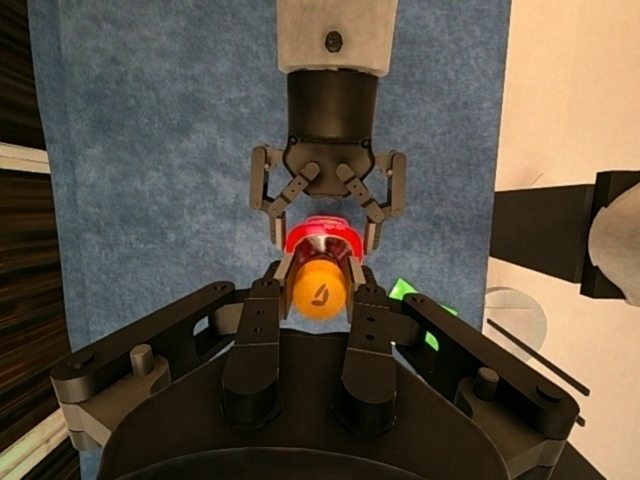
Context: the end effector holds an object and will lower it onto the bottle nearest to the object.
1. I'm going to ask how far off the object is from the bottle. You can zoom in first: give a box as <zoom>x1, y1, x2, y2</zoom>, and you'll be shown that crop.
<zoom>250, 240, 350, 340</zoom>
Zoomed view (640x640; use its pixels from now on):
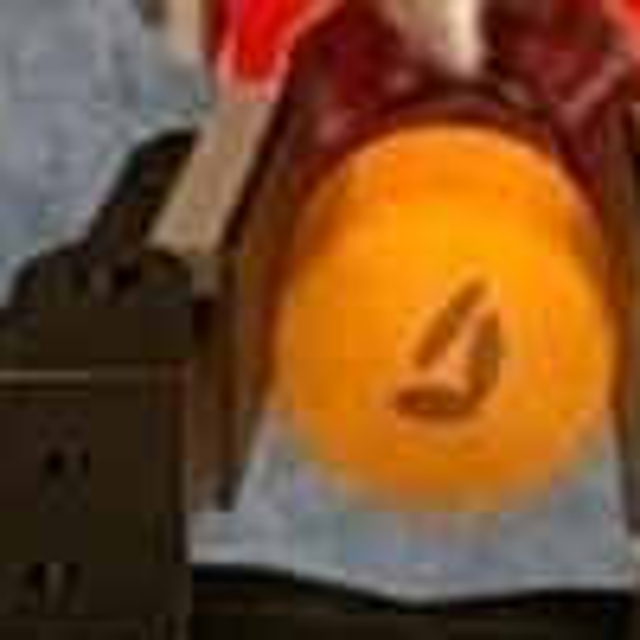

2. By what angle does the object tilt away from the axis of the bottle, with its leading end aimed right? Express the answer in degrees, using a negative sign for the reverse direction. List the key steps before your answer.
Leading end at (448, 275)
10 mm back along its center line: (446, 323)
If it were straight, that would be at (444, 307)
The difference has a component of 3.1 px right
At about 11.18 px/mm, that's 3.1 / 11.18 = 0.3 mm
Its back end leans asin(0.3 / 10) = 2° that way, so its leading end points left
Answer: -2

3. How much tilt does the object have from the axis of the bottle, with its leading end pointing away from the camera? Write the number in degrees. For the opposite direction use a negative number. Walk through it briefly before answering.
If it were straight, the object would be seen about 17° from end-on
It's seen about 25° from end-on
Its back end leans 25 - 17 = 8° away from the camera, so its leading end points toward the camera
Answer: -8

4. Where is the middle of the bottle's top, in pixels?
(455, 243)

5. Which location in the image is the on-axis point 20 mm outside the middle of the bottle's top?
(448, 306)

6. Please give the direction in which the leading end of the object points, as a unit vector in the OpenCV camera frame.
[0.02, -0.27, 0.96]

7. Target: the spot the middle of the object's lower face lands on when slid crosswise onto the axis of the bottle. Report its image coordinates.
(454, 255)

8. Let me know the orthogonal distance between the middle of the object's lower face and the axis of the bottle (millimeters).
2.0 mm
